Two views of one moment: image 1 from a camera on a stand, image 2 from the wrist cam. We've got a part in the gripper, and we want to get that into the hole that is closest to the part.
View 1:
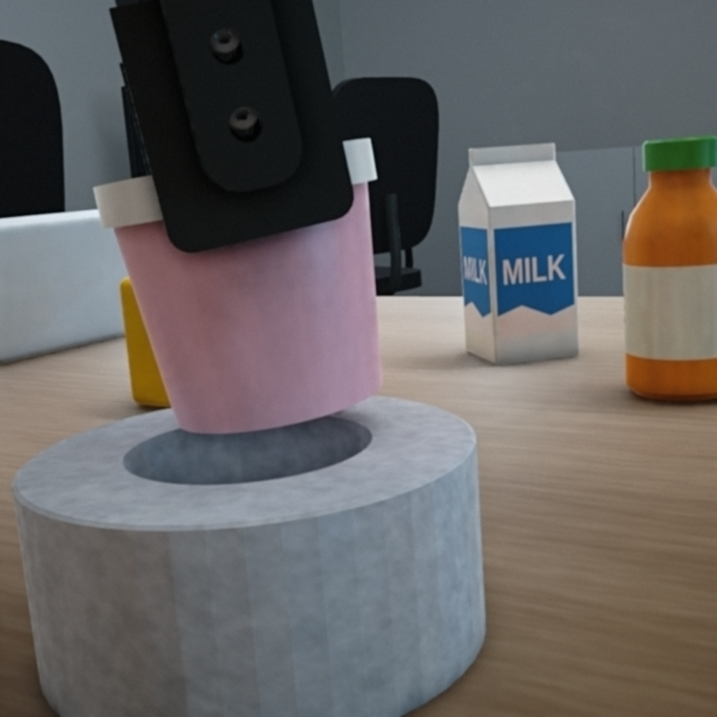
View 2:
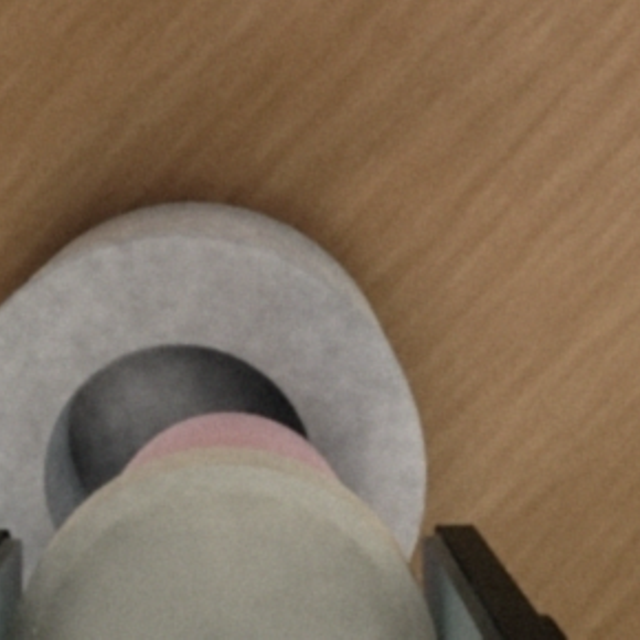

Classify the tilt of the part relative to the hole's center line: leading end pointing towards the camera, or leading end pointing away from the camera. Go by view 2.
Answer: away
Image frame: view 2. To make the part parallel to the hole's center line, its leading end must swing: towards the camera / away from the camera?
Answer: towards
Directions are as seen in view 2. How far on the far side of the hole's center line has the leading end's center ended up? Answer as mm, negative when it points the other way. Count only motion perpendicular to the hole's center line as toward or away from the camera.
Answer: 7.0
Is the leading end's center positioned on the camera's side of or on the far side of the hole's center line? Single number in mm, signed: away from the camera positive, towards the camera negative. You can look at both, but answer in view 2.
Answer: 7.0
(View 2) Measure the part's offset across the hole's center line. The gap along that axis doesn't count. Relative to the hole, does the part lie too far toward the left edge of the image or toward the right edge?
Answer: It lies too far toward the right edge.
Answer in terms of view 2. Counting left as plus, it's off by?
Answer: -10.2 mm
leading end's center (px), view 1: [280, 400]
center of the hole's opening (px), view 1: [248, 445]
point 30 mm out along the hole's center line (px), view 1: [234, 298]
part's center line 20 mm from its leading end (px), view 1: [261, 308]
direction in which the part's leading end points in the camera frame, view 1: [0.17, 0.97, 0.19]
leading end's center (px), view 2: [228, 537]
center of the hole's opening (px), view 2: [179, 477]
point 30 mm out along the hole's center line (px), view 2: [163, 561]
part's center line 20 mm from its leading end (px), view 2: [226, 587]
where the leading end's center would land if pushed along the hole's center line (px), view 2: [229, 521]
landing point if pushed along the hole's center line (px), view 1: [282, 429]
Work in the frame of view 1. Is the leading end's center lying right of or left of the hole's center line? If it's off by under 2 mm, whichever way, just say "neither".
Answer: right
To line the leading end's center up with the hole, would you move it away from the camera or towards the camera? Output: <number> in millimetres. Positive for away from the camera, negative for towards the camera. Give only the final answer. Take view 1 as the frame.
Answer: -10.0
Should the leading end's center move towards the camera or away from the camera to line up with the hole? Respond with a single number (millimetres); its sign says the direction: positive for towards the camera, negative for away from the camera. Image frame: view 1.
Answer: 10.0
